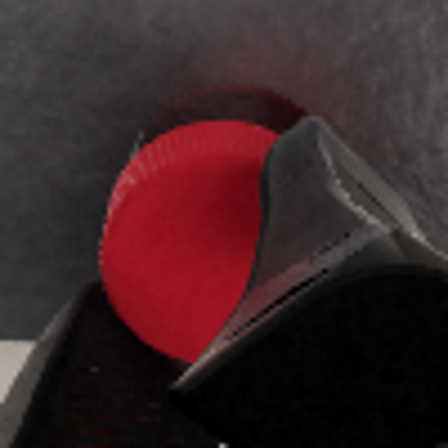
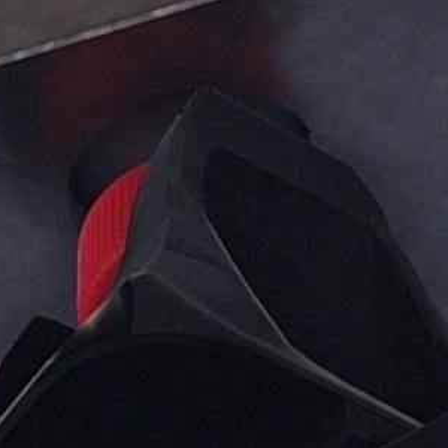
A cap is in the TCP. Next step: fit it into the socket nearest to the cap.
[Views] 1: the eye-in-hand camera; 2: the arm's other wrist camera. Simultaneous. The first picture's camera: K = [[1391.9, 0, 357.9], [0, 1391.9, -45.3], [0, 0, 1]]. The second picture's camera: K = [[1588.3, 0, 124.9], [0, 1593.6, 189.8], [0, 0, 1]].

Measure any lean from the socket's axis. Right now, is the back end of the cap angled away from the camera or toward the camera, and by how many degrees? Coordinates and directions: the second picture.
Toward the camera, 5 degrees

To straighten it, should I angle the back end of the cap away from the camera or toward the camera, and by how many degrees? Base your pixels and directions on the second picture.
Away from the camera, 5 degrees

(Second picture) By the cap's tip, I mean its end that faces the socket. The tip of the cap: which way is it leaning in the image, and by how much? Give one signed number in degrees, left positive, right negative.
-6°

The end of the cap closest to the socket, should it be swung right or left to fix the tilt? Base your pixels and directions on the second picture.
It should be swung left.
